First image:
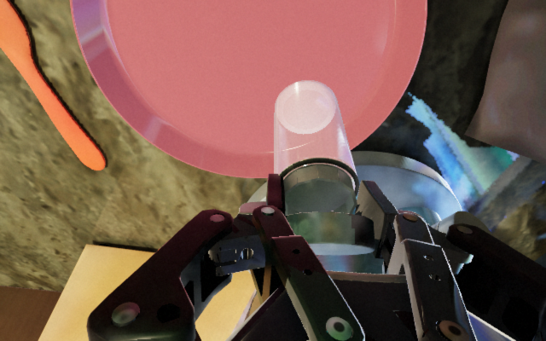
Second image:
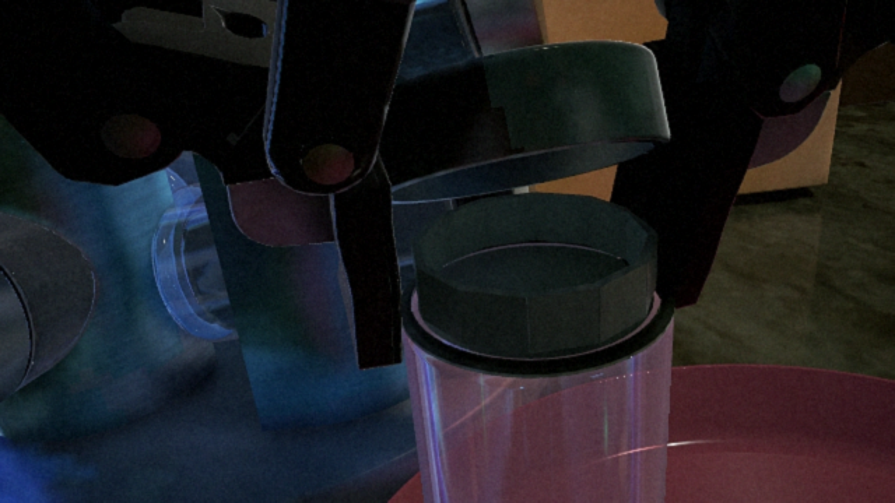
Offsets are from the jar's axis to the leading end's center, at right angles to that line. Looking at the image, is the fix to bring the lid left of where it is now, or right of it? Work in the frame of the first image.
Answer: The fix is to bring it left.

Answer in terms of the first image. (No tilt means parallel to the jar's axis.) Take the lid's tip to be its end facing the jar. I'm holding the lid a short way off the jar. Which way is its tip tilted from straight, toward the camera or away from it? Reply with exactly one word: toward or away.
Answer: toward

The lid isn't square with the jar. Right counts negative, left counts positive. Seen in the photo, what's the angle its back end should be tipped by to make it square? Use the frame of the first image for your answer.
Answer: -7°

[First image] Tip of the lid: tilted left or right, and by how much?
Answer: Right by 7°

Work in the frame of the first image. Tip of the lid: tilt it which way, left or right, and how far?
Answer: 7° to the left
